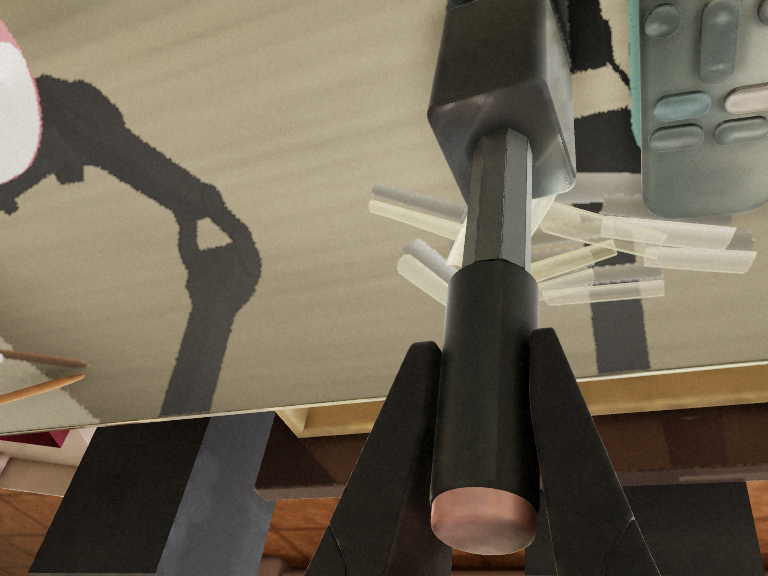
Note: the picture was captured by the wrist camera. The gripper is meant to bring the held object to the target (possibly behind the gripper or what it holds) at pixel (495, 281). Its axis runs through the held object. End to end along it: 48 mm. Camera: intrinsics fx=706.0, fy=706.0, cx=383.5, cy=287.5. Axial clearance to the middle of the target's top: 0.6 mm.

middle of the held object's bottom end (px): (492, 292)
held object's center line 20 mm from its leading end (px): (489, 380)
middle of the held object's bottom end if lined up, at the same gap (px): (495, 284)
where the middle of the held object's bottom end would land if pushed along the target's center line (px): (492, 289)

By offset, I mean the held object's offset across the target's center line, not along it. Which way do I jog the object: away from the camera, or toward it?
toward

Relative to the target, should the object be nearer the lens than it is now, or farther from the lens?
Nearer

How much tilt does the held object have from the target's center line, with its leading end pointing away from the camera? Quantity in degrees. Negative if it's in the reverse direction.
-1
